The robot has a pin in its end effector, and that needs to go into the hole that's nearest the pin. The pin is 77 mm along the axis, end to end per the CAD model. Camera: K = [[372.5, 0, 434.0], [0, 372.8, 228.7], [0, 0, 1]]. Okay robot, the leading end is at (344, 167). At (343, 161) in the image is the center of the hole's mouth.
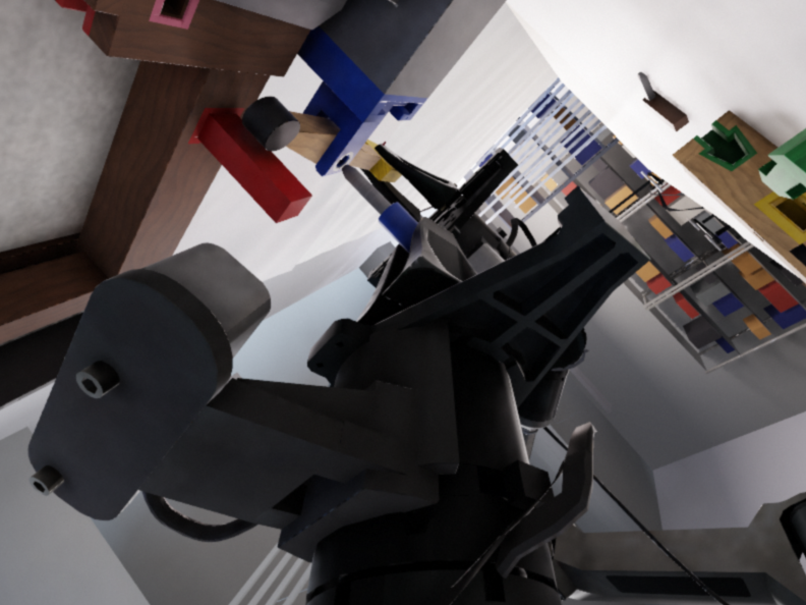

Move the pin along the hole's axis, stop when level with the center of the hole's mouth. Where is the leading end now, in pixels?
(337, 160)
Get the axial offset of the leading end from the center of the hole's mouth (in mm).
5.2 mm
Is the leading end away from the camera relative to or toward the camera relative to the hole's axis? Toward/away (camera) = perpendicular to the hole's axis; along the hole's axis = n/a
Toward
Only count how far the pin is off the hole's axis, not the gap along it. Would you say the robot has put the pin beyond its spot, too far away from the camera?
No
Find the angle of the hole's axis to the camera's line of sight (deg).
71°
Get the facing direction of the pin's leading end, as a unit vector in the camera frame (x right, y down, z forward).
[-0.70, -0.71, 0.09]
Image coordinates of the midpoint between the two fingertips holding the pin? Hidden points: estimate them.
(423, 241)
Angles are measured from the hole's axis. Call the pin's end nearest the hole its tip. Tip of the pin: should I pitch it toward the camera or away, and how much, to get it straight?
Toward, 3°
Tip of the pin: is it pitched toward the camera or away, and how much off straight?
Away, 3°
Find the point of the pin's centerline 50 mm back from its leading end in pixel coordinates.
(407, 232)
